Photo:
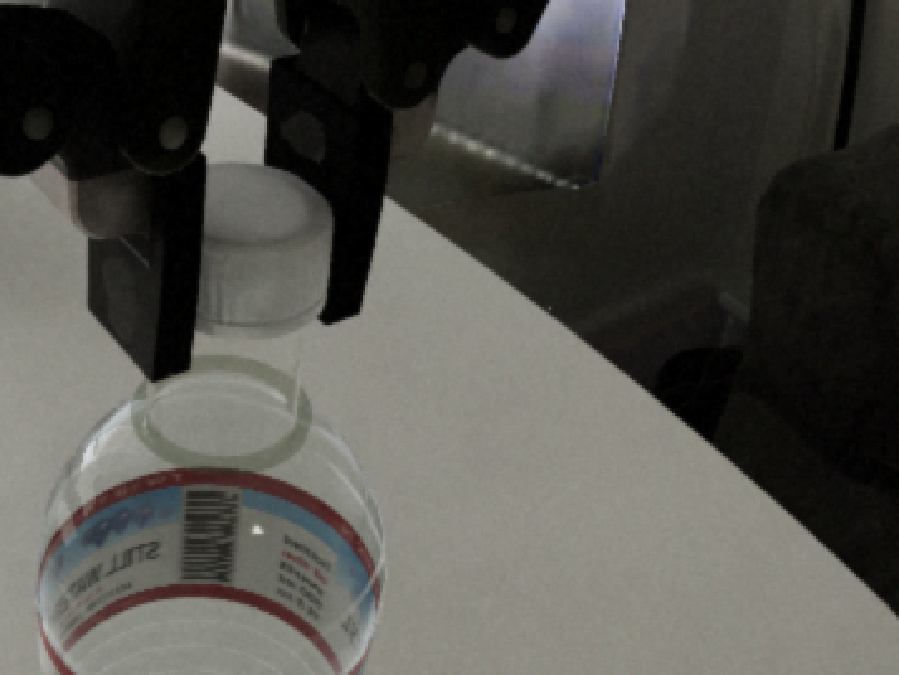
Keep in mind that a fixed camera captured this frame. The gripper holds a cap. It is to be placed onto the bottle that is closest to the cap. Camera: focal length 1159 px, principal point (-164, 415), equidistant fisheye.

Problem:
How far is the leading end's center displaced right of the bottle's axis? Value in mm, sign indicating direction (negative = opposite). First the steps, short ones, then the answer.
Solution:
Leading end at (236, 285), bottle at (221, 407)
Gap along the axis ≈ 18.6 mm
Pushed straight on, it lands at (232, 380)
Its miss has a component of 9.1 px right
Scale that way ≈ 6.05 px/mm
Offset = 9.1 / 6.05 = 1.5 mm
=> +1.5

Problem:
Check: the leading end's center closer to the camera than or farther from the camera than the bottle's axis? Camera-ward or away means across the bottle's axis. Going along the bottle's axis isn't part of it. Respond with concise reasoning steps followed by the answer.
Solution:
Leading end at (236, 285), bottle at (221, 407)
Gap along the axis ≈ 18.6 mm
Pushed straight on, it lands at (232, 380)
Its miss has a component of 27.1 px farther from the camera
Scale that way ≈ 3.76 px/mm
Offset = 27.1 / 3.76 = 7.2 mm
=> Farther

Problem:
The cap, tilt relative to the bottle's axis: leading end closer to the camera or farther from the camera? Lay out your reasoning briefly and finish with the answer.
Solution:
If it were straight, the cap would be seen about 58° from end-on
It's seen about 56° from end-on
Its top leans 58 - 56 = 2° closer to the camera, so its leading end points farther from the camera
=> Farther

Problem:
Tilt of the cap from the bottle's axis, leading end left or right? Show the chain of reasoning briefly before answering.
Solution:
Leading end at (236, 285)
10 mm back along its center line: (241, 230)
If it were straight, that would be at (238, 229)
The difference has a component of 2.4 px right
At about 6.53 px/mm, that's 2.4 / 6.53 = 0.4 mm
Its top leans asin(0.4 / 10) = 2° that way, so its leading end points left
=> Left
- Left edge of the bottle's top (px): (130, 401)
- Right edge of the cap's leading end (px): (326, 292)
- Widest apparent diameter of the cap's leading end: 180 px
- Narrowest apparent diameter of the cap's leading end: 102 px
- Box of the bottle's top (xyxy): [130, 353, 311, 468]
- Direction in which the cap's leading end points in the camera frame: [0.14, 0.76, 0.64]
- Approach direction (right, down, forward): [0.16, 0.78, 0.61]
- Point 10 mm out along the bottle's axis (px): (224, 356)
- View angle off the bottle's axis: 52 deg
